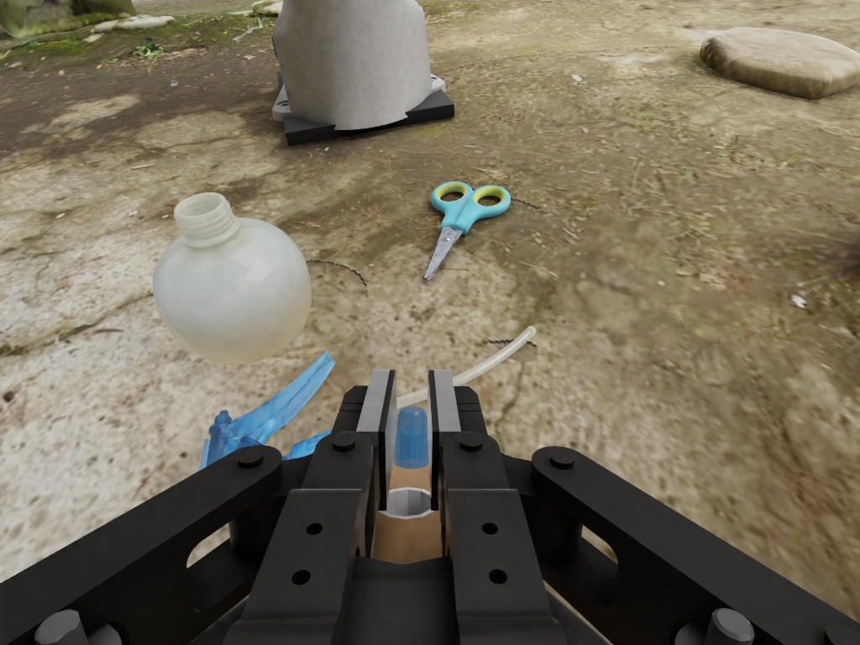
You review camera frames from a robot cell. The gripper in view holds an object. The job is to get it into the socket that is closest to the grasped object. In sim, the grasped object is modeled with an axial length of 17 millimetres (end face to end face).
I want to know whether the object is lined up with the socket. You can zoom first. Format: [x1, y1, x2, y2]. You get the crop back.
[330, 400, 500, 570]
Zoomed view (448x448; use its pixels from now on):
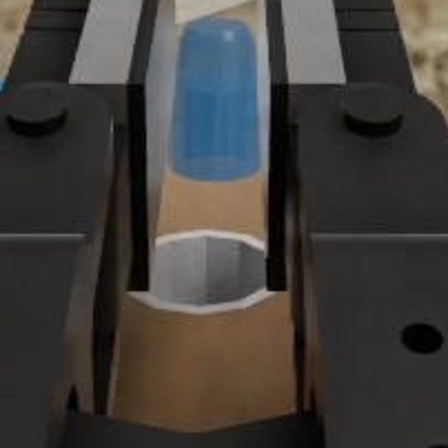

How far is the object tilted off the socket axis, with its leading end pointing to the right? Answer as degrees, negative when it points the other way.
-1

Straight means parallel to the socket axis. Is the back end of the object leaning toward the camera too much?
No

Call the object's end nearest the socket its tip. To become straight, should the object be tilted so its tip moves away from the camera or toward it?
It should be tilted so its tip moves away from the camera.

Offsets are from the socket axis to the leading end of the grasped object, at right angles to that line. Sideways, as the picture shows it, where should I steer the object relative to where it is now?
Further left

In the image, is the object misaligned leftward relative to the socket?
No
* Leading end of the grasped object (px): (215,166)
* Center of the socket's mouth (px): (203,269)
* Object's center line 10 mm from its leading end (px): (216,83)
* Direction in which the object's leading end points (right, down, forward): [-0.01, 1.00, 0.05]
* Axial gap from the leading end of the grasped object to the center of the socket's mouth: 13.9 mm
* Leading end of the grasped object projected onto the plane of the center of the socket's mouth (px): (216,277)
